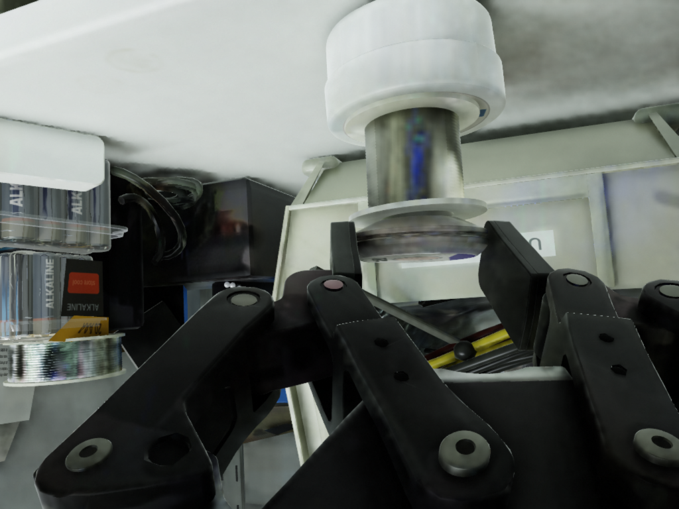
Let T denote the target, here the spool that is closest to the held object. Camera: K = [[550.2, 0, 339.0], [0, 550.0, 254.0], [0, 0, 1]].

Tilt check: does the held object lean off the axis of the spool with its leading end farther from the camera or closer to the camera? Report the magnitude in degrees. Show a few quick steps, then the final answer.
If it were straight, the held object would be seen about 81° from end-on
It's seen about 82° from end-on
Its tail end leans 82 - 81 = 1° farther from the camera, so its leading end points closer to the camera
Answer: closer, 1°
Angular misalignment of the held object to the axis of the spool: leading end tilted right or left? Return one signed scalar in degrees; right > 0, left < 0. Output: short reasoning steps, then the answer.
Leading end at (416, 222)
10 mm back along its center line: (418, 254)
If it were straight, that would be at (419, 254)
The difference has a component of 1.0 px left
At about 3.28 px/mm, that's 1.0 / 3.28 = 0.3 mm
Its tail end leans asin(0.3 / 10) = 2° that way, so its leading end points right
Answer: 2
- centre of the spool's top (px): (416, 218)
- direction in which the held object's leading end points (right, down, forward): [-0.03, -1.00, 0.09]
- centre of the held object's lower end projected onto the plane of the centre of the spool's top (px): (416, 216)
